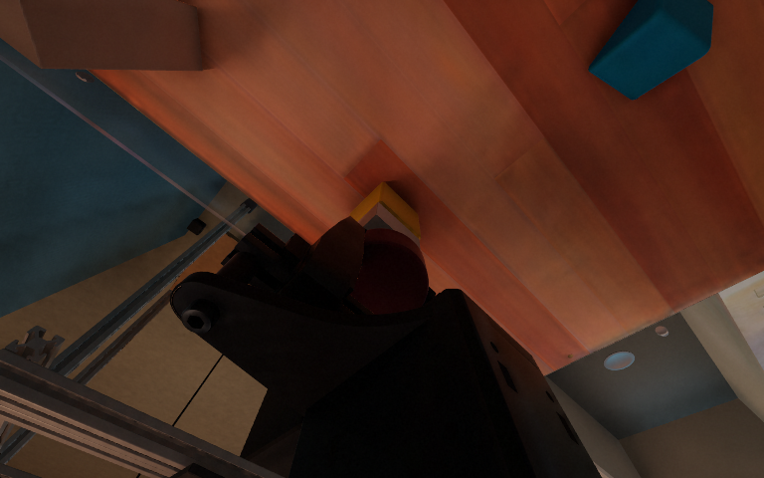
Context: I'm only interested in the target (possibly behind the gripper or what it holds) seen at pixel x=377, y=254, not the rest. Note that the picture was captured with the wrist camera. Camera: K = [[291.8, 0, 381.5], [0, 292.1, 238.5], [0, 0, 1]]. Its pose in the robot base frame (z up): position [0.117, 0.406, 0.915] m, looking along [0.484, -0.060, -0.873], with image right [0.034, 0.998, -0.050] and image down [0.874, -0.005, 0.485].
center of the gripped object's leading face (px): [379, 270]
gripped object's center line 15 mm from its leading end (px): [381, 287]
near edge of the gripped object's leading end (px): [383, 227]
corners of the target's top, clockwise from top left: [333, 253], [376, 213], [422, 254], [378, 289]
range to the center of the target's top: 13.6 cm
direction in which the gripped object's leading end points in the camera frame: [-0.05, -0.35, 0.93]
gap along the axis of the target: 8 mm
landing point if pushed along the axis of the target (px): [380, 260]
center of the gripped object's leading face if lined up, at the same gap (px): [376, 264]
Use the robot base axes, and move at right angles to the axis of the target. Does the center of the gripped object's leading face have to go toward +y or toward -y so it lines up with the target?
-y
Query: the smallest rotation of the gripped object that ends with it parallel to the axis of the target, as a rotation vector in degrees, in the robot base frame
[6, 8, 0]
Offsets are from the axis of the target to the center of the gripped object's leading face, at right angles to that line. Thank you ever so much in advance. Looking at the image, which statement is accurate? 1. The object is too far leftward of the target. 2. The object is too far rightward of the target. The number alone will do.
2
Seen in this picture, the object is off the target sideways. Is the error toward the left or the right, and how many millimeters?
Toward the right, 2 mm
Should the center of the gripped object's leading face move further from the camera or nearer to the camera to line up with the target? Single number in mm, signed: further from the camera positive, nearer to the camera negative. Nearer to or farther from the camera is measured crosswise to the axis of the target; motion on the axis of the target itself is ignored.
-3
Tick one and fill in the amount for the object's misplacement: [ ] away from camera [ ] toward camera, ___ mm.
Away from camera, 3 mm
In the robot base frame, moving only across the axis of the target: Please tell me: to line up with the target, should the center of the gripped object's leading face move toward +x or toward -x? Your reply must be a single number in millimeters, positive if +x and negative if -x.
-3
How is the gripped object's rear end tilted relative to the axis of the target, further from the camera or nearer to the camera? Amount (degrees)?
nearer, 9°
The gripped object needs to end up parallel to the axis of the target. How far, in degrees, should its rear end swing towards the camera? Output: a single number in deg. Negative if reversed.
-9
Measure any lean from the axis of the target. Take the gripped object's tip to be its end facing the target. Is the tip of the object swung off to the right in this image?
No.
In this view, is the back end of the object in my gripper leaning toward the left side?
No
